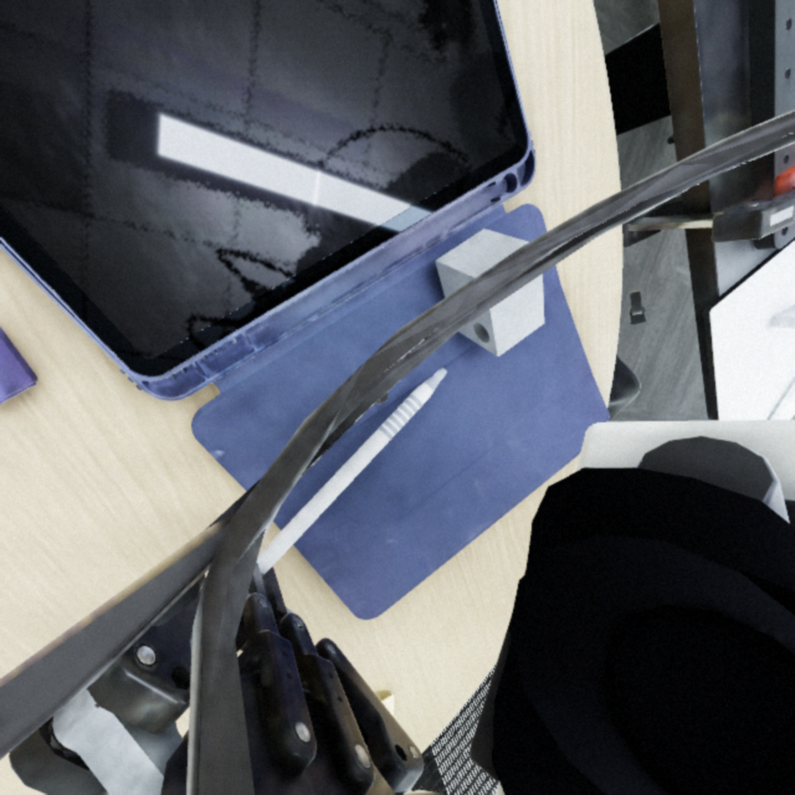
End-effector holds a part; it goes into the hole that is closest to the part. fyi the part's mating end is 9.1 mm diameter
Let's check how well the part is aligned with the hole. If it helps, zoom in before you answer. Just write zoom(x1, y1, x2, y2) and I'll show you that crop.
zoom(350, 300, 500, 450)
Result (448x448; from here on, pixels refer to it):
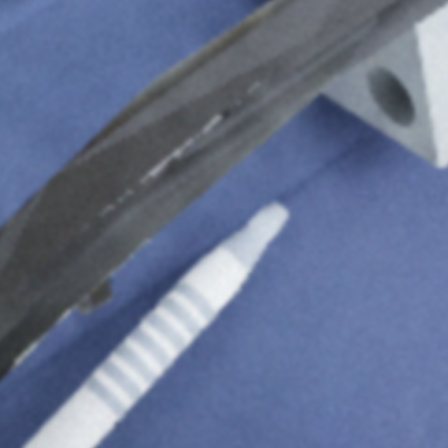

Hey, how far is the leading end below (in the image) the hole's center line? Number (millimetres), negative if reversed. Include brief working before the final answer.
Leading end at (282, 207), hole at (390, 96)
Gap along the axis ≈ 29.3 mm
Pushed straight in, it lands at (401, 121)
Its miss has a component of 26.6 px toward the bottom of the picture
Scale that way ≈ 5.21 px/mm
Offset = 26.6 / 5.21 = 5.1 mm
Answer: 5.1

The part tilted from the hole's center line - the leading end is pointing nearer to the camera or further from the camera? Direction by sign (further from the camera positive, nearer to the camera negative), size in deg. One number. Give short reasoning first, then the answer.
If it were straight, the part would be seen about 73° from end-on
It's seen about 71° from end-on
Its back end leans 73 - 71 = 2° nearer to the camera, so its leading end points further from the camera
Answer: 2

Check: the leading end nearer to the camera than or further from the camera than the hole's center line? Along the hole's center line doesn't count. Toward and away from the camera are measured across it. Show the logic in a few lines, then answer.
Leading end at (282, 207), hole at (390, 96)
Gap along the axis ≈ 29.3 mm
Pushed straight in, it lands at (401, 121)
Its miss has a component of 6.0 px further from the camera
Scale that way ≈ 2.29 px/mm
Offset = 6.0 / 2.29 = 2.6 mm
Answer: Further

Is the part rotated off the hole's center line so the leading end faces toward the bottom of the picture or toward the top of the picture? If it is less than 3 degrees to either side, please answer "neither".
Up

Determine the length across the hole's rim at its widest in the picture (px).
72 px

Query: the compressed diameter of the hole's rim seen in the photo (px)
32 px

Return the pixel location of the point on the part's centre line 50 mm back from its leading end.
(102, 400)

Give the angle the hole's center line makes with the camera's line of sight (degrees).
65 degrees

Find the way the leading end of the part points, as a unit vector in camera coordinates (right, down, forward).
[0.68, -0.71, 0.18]

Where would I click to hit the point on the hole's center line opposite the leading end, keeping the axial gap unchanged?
(270, 182)
